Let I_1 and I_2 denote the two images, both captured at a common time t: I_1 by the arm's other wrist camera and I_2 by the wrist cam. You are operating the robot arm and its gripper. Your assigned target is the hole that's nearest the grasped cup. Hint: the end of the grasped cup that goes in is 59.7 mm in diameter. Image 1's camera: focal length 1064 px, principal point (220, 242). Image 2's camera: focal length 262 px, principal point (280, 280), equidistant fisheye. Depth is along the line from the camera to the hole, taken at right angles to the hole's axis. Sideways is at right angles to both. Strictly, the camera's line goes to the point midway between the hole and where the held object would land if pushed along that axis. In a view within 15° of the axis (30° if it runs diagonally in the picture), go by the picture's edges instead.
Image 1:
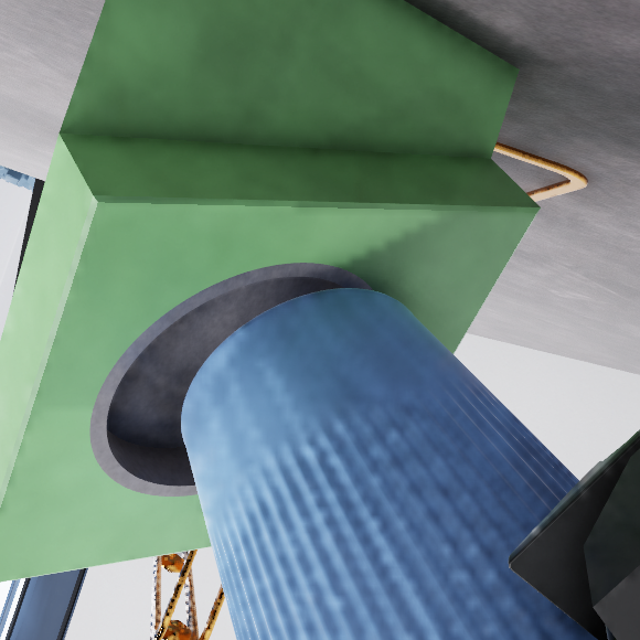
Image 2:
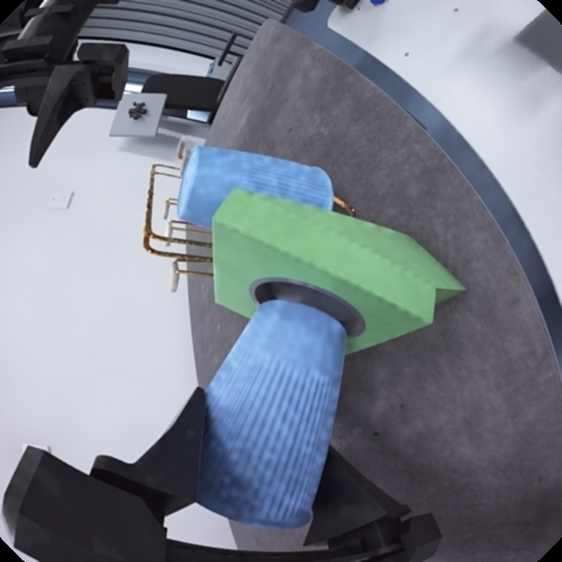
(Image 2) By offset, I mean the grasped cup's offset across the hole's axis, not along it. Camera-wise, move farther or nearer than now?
Nearer
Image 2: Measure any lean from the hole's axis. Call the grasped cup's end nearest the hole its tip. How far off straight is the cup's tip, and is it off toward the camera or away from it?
3°, away from the camera
